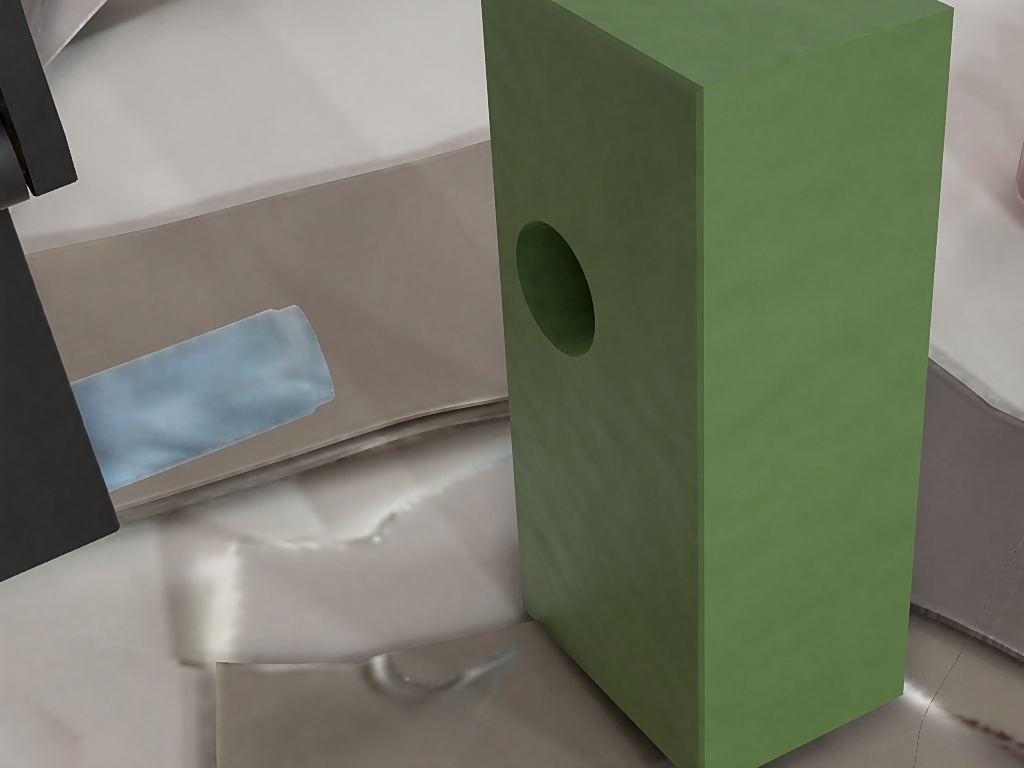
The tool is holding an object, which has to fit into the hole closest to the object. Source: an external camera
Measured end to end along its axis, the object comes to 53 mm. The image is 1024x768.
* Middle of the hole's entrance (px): [554, 288]
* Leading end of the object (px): [316, 351]
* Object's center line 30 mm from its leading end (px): [107, 431]
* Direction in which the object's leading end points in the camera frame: [0.89, -0.36, 0.28]
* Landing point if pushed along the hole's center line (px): [563, 264]

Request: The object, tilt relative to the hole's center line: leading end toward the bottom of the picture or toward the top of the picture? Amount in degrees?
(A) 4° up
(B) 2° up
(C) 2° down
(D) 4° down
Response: B

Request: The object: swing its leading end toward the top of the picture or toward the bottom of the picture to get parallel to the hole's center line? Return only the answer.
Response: Down

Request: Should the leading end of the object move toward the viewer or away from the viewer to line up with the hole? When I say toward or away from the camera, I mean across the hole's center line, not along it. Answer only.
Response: Away

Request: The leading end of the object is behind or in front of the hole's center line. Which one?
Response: In front

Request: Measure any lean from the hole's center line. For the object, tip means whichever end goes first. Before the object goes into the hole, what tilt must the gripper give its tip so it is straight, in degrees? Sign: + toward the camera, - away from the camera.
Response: -7°

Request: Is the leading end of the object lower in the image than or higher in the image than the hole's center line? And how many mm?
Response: Higher, 2.9 mm

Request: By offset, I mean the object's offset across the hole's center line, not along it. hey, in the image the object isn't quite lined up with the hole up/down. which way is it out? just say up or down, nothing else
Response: up
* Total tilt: 7°
